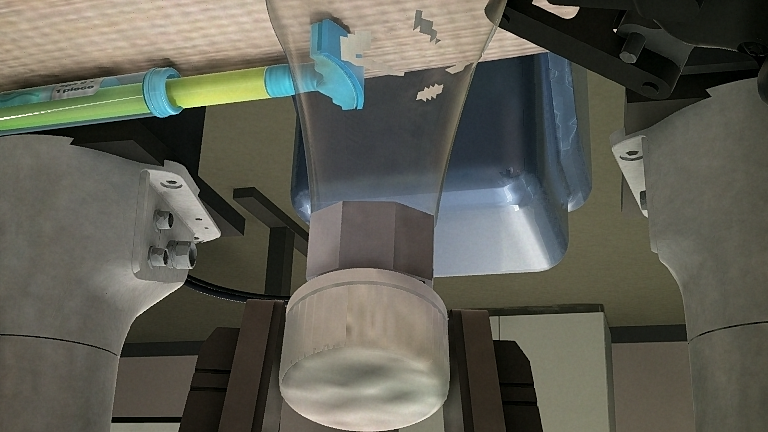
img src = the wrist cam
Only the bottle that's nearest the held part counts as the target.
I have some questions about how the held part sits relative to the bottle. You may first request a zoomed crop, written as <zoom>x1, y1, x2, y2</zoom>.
<zoom>220, 162, 490, 432</zoom>
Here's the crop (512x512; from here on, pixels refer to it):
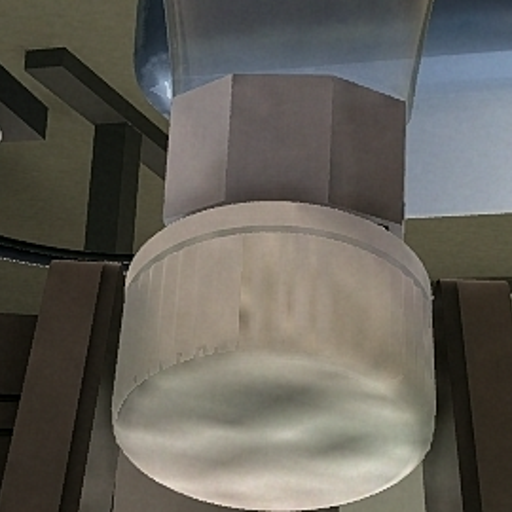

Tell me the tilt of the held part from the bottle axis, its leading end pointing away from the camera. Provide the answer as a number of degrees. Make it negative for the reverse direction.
21

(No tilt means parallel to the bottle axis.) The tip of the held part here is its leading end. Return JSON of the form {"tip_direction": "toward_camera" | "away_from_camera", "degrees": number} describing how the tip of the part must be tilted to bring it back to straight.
{"tip_direction": "toward_camera", "degrees": 21}

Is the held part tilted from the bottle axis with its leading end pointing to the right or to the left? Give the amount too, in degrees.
0°

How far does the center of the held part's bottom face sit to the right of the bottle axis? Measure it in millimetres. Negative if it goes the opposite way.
-1

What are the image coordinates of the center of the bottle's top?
[286, 237]

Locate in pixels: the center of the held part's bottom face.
[278, 294]

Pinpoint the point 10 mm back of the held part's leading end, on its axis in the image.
[275, 378]

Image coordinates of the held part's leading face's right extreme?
[430, 300]

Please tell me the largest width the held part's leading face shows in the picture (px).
305

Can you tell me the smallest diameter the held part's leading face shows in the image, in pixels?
175

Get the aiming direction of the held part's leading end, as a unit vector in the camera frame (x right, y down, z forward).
[0.02, -0.75, 0.66]

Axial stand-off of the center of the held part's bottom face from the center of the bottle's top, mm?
6 mm

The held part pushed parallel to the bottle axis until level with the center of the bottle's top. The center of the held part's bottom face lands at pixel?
[280, 236]

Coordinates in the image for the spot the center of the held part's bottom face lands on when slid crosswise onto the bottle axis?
[283, 294]

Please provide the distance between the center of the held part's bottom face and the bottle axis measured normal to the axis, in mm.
1
